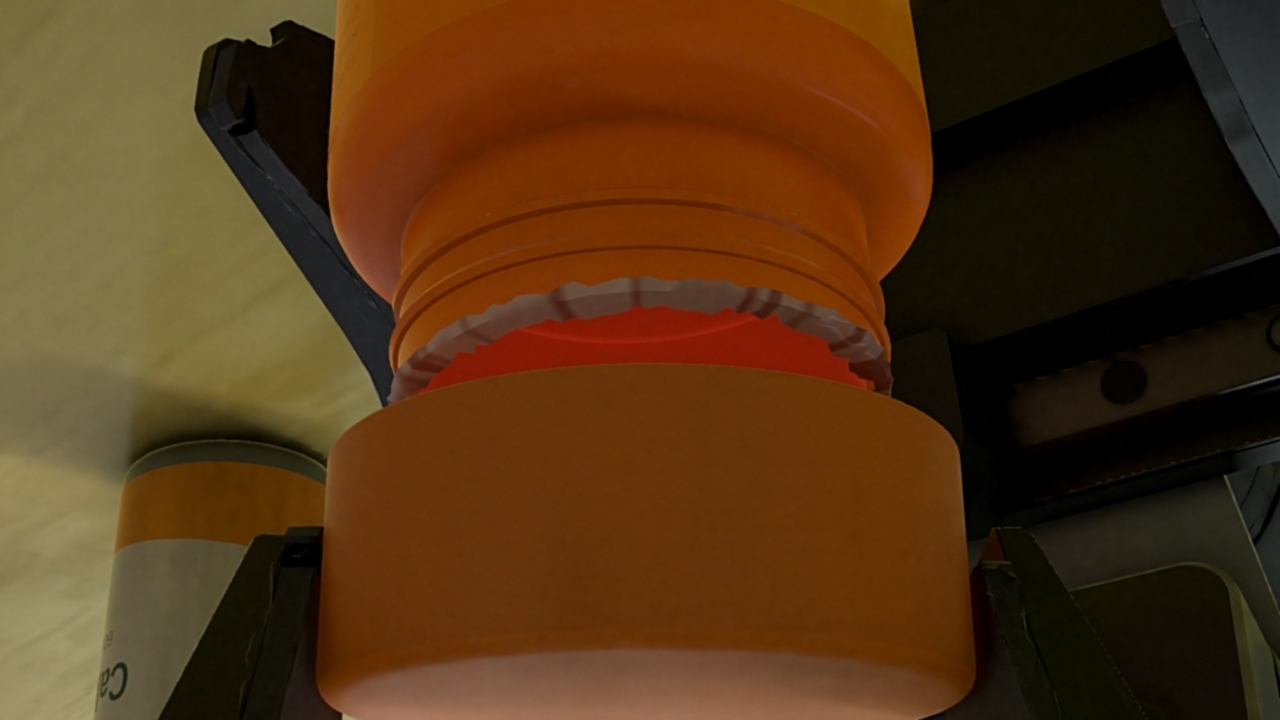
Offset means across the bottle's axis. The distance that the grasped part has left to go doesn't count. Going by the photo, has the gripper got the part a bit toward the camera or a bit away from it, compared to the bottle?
A bit away from the camera, 3.3 mm.

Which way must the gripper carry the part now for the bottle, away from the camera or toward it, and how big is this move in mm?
Toward the camera, 3.3 mm.

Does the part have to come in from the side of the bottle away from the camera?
Yes

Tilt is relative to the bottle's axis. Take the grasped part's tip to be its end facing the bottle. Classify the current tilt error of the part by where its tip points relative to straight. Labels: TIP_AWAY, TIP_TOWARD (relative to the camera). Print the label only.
TIP_TOWARD

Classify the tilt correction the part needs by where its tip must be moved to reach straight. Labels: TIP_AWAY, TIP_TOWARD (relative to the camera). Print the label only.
TIP_AWAY

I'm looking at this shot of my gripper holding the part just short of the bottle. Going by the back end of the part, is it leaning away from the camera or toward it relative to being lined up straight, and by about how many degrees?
Away from the camera, 6°

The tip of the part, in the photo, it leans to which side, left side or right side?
right
